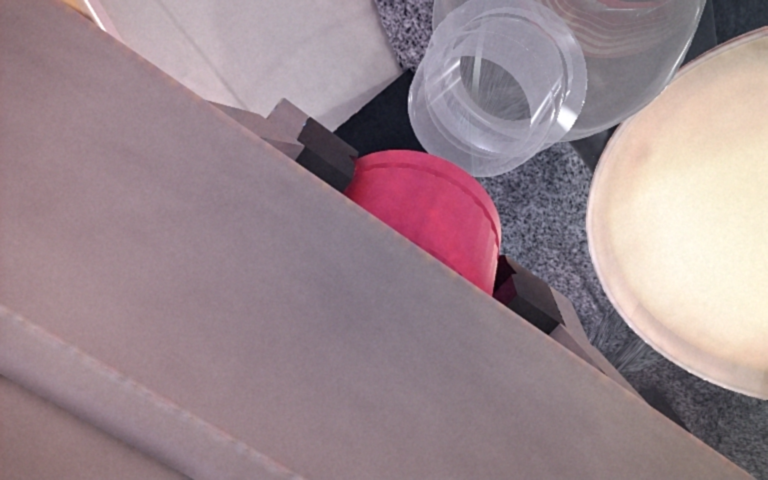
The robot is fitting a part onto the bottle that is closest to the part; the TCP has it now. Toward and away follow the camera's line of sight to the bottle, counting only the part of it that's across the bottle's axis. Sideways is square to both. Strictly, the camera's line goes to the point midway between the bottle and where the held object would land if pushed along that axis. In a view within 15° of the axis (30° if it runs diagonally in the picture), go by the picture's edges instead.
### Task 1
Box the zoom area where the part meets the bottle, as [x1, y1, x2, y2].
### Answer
[230, 0, 700, 470]
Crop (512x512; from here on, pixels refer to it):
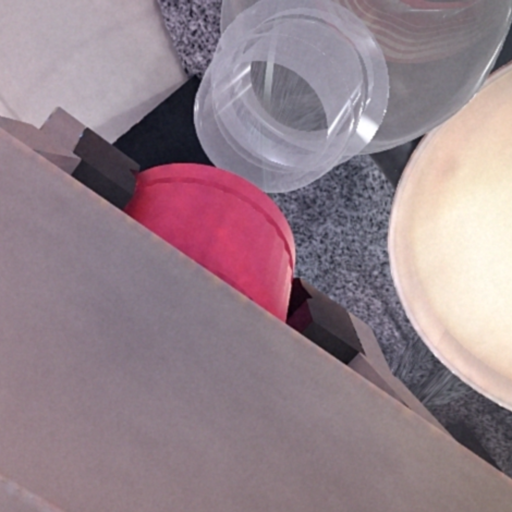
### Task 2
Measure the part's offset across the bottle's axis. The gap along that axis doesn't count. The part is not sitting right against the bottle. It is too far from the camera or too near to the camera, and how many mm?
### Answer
Too far from the camera, by 12.6 mm.
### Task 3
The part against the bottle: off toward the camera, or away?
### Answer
away
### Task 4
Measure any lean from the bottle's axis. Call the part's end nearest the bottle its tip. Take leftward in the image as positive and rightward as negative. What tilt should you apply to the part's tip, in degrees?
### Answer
-13°
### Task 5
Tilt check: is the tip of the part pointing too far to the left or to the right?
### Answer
left
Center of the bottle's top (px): [263, 125]
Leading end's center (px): [194, 250]
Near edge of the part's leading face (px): [249, 182]
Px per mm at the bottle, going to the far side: 5.4
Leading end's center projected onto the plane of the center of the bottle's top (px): [242, 190]
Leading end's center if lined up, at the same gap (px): [214, 180]
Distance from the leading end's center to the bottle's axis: 13.3 mm
